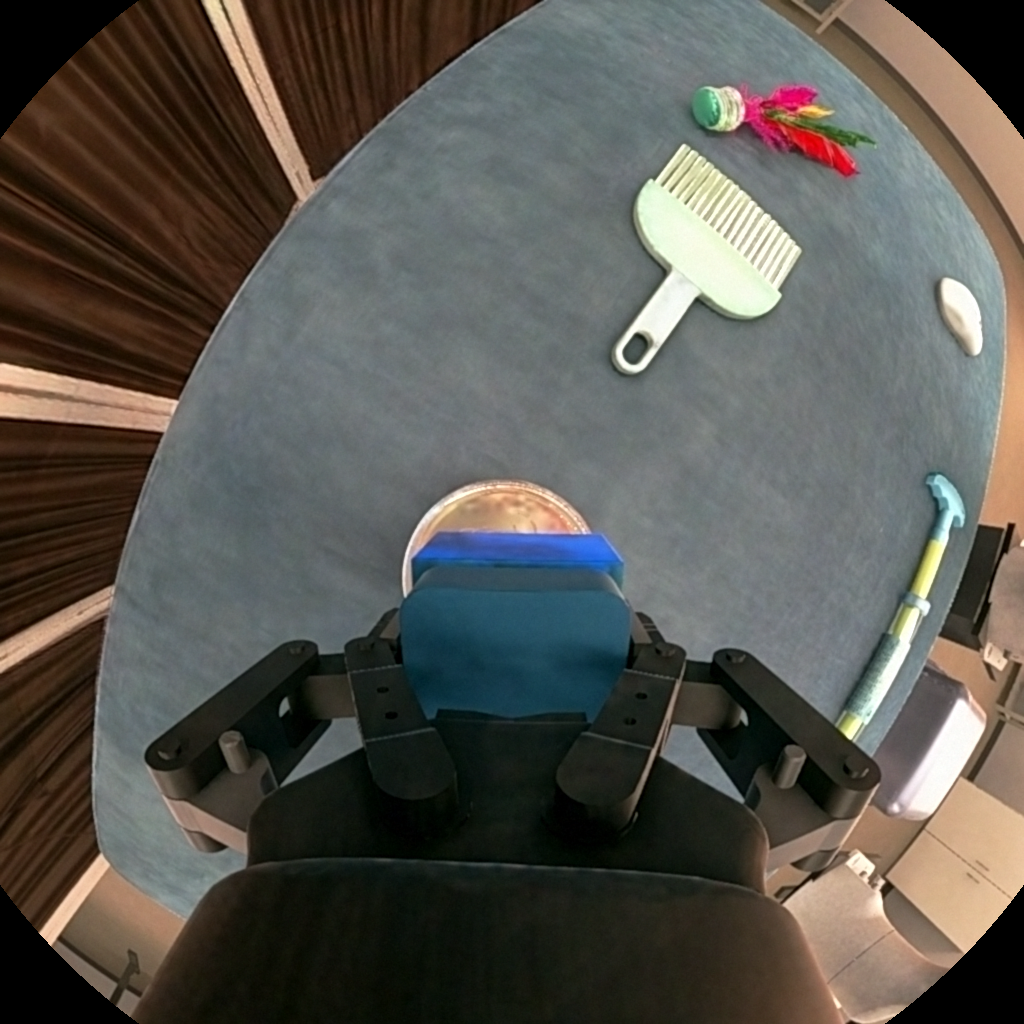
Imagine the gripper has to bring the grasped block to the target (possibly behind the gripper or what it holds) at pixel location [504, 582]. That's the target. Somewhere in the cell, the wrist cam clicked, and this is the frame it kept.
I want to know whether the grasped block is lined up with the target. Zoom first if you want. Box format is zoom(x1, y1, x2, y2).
zoom(290, 310, 750, 770)
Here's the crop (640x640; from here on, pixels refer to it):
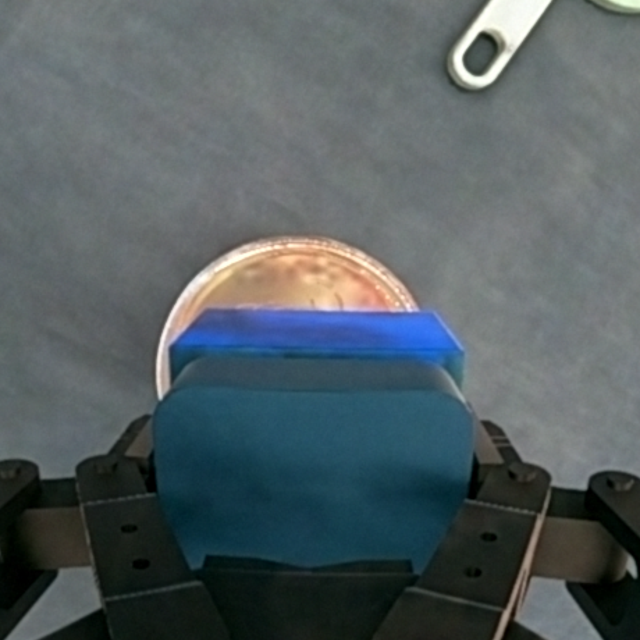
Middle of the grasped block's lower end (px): (317, 420)
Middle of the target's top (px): (297, 378)
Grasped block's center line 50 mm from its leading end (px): (312, 513)
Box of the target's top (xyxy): [156, 236, 433, 505]
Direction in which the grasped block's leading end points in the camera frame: [0.04, -0.16, 0.99]
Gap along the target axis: 12.2 mm
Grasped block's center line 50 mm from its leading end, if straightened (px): (347, 498)
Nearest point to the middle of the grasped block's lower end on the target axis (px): (301, 390)
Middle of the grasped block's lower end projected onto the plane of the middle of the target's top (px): (312, 406)
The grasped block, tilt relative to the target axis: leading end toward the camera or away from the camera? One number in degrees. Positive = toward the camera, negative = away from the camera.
+1
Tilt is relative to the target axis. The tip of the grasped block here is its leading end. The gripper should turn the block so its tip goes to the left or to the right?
So the tip goes to the left.
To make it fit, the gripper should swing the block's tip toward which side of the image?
Left
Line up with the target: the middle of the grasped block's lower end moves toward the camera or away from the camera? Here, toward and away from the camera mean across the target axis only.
Toward
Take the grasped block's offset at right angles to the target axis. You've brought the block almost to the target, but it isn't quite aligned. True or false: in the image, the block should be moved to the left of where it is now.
True
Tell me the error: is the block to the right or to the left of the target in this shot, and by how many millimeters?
To the right, 1.3 millimeters
